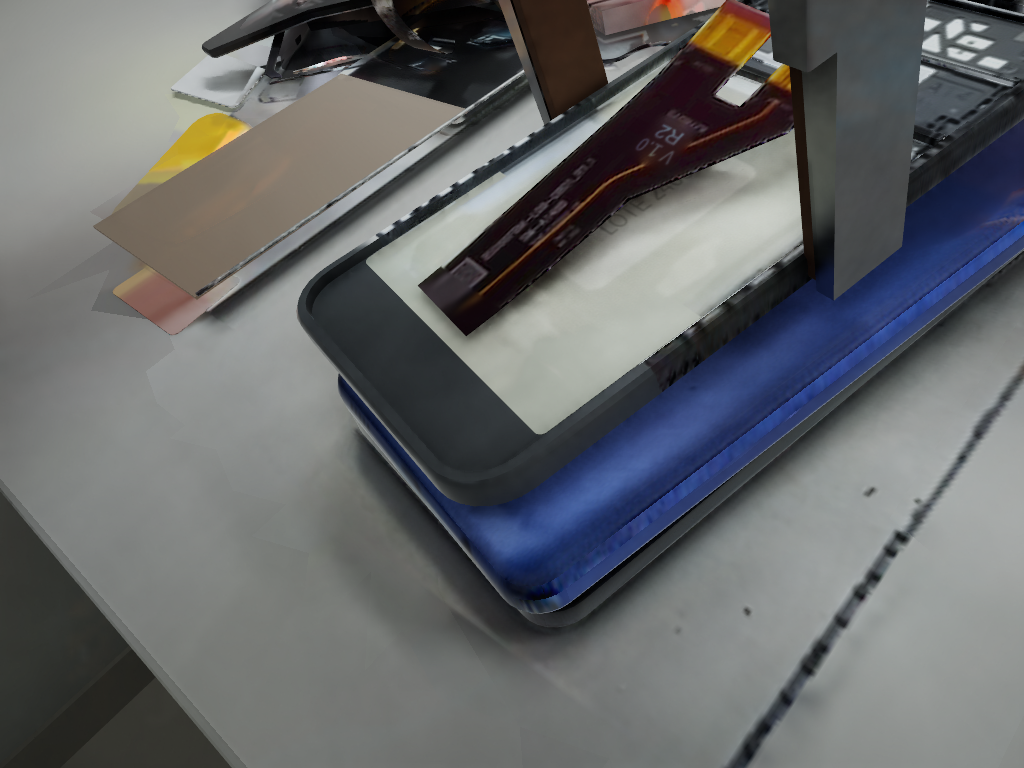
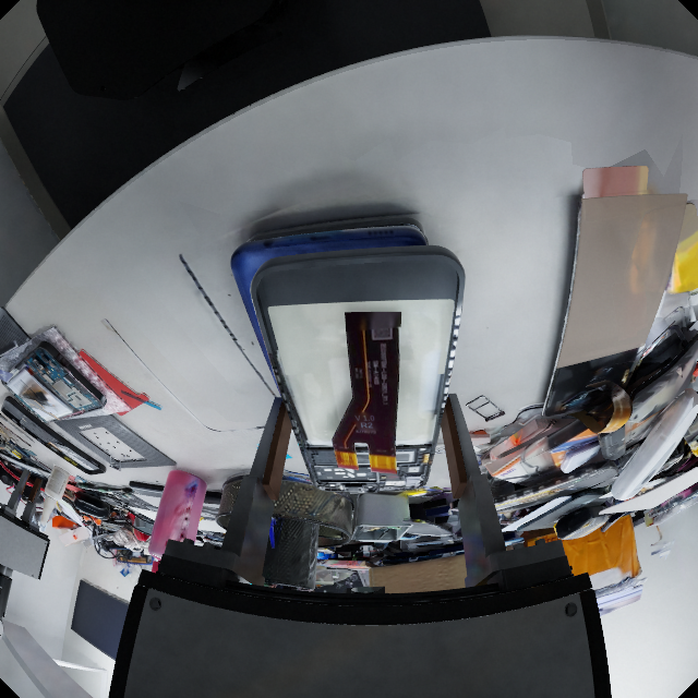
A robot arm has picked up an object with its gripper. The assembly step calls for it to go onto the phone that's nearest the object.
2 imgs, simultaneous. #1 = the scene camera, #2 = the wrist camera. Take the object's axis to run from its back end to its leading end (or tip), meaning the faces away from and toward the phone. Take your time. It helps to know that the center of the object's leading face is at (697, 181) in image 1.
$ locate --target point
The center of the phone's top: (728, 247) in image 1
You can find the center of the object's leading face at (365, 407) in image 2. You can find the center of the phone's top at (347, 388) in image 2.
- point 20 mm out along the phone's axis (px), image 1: (724, 164)
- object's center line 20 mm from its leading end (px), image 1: (685, 95)
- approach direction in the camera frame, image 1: [0.22, 0.68, 0.70]
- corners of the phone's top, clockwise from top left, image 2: (224, 255), (427, 235), (413, 456), (308, 459)
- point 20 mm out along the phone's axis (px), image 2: (345, 421)
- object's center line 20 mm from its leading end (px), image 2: (364, 442)
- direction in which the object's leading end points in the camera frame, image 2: [0.05, -0.65, 0.76]
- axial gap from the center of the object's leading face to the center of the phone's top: 11.8 mm
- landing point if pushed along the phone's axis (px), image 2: (365, 388)
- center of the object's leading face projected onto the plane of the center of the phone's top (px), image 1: (701, 228)

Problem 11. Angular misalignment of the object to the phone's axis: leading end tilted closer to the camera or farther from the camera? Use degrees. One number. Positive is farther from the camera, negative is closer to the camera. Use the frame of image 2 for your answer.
4

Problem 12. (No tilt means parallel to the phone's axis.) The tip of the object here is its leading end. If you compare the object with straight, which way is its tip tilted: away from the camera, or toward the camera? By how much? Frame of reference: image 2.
Away from the camera, 4 degrees

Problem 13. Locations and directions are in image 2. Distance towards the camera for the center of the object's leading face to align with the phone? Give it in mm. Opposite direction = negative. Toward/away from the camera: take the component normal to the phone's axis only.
0.2

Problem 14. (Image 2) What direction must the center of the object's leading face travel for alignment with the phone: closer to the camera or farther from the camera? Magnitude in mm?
closer, 0.2 mm

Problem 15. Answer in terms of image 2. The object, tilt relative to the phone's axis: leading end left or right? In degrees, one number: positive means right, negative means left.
1

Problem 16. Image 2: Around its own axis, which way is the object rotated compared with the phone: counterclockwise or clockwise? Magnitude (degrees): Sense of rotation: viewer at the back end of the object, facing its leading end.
clockwise, 2°
